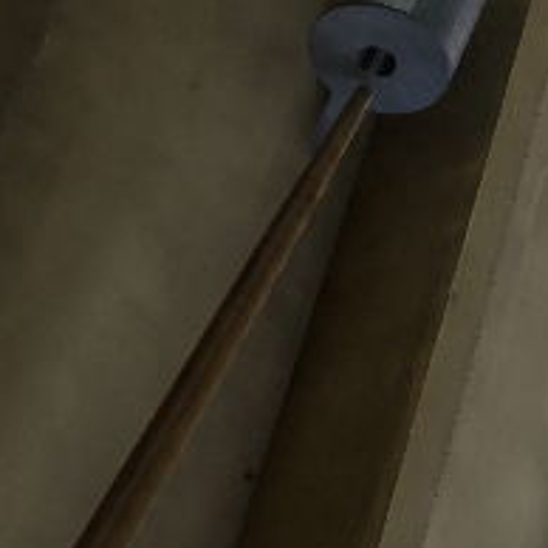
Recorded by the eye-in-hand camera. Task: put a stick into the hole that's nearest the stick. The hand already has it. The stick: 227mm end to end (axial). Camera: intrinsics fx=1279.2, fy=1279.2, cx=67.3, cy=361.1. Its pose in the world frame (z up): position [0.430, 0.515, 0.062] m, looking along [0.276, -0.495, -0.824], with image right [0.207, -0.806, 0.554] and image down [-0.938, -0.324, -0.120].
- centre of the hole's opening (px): x=376, y=61
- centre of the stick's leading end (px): x=365, y=89
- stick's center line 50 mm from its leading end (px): x=244, y=301
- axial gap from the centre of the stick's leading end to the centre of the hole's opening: 3.3 mm
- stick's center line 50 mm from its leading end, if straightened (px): x=259, y=312
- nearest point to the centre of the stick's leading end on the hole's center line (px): x=370, y=75
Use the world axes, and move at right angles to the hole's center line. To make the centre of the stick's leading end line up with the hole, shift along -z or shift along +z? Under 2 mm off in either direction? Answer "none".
+z
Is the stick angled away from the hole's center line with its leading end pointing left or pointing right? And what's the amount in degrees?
right, 3.4 degrees
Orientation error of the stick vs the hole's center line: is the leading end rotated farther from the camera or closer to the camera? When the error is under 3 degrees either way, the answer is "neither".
neither
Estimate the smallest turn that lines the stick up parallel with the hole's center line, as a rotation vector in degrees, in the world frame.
[0, 1, 3]
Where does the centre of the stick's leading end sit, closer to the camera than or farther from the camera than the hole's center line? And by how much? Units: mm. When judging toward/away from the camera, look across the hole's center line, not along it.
farther, 3.8 mm
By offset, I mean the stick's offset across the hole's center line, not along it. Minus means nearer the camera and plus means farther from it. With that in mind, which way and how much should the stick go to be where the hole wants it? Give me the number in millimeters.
-3.8 mm
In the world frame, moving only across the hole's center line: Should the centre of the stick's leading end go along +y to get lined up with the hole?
yes
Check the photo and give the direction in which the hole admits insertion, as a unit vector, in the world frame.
[0.96, -0.29, 0.00]
